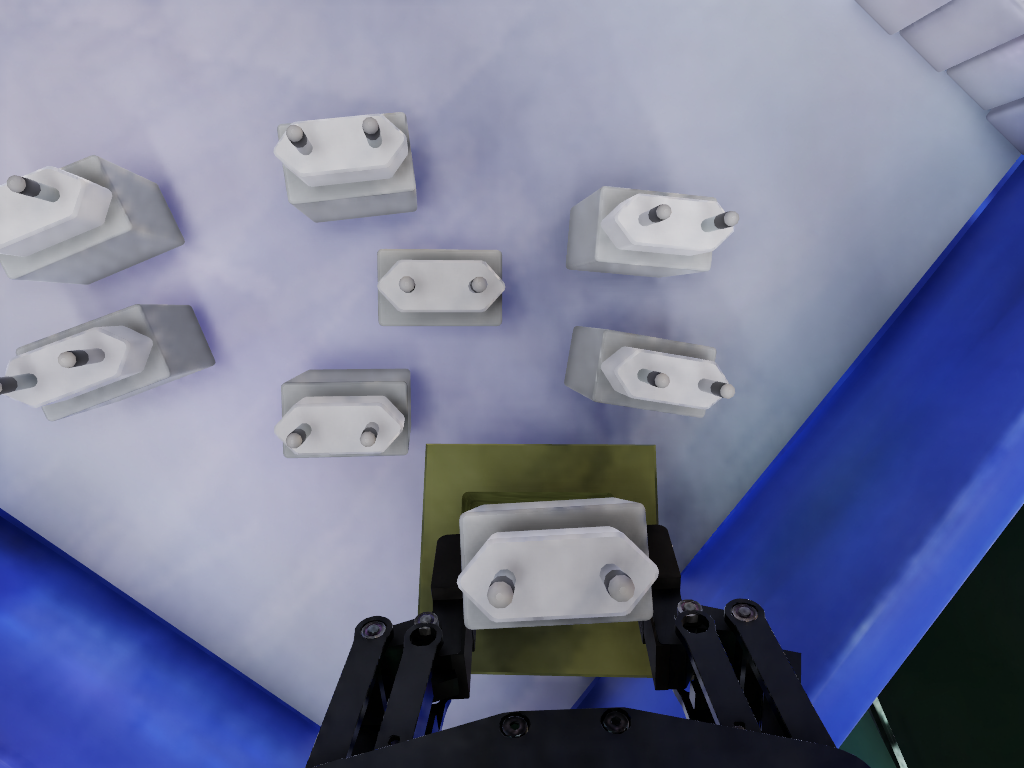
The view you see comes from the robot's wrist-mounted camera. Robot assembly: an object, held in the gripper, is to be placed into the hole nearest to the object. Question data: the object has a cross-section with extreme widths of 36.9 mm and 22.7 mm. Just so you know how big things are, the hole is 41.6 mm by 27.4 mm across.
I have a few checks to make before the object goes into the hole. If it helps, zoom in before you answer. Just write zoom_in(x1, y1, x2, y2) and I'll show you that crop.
zoom_in(360, 330, 740, 710)
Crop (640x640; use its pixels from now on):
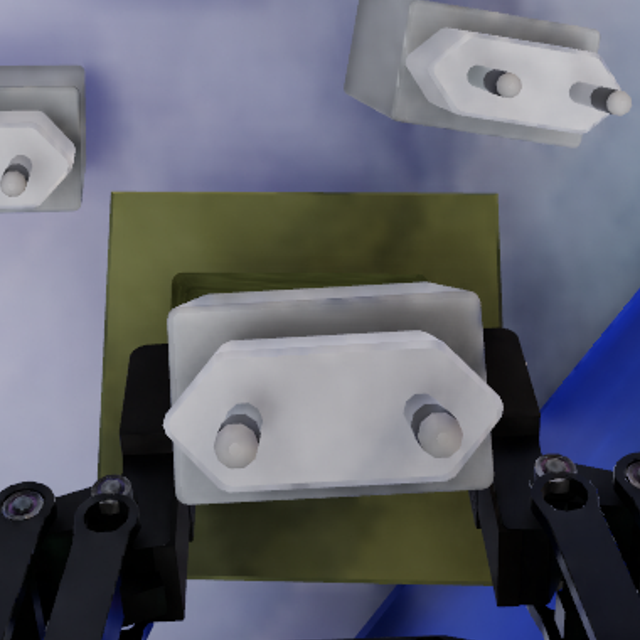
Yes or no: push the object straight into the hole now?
No. Swing the object's rear end 9° toward the top of the picture, pivoting on its leading end. Roll it 4° clockwise, as seen from its rear end. Shift the object 3.5 mm to the left. Then push it straight in.
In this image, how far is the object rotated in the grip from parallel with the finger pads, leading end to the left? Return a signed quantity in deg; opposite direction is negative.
0
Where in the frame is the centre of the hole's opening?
[299, 359]
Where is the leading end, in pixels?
[321, 362]
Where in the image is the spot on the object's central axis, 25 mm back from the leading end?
[324, 377]
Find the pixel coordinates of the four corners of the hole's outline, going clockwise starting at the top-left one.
[172, 272], [428, 274], [432, 450], [166, 446]
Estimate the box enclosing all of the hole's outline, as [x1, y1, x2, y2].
[166, 272, 432, 450]
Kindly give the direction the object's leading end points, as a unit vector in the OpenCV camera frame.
[0.03, 0.13, 0.99]
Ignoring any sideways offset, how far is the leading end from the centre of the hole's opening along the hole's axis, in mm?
Hard to tell when looking along the axis: about 0 to 13 mm. A side view would settle it.
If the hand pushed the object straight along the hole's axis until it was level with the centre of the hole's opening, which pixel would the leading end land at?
[321, 365]
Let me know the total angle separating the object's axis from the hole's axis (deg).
9°
